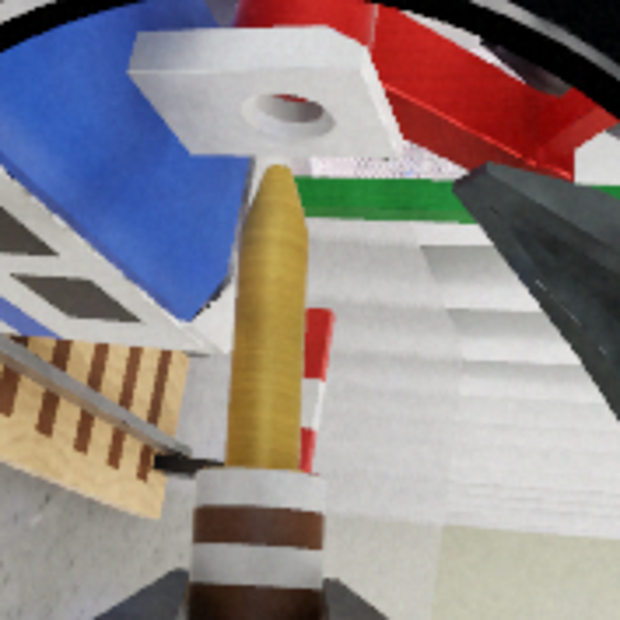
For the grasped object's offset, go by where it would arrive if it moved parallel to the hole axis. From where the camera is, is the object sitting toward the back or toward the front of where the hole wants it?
front

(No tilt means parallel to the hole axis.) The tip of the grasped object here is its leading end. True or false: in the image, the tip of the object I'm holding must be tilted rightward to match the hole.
True

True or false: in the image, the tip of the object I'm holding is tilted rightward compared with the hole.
False

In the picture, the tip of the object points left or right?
left
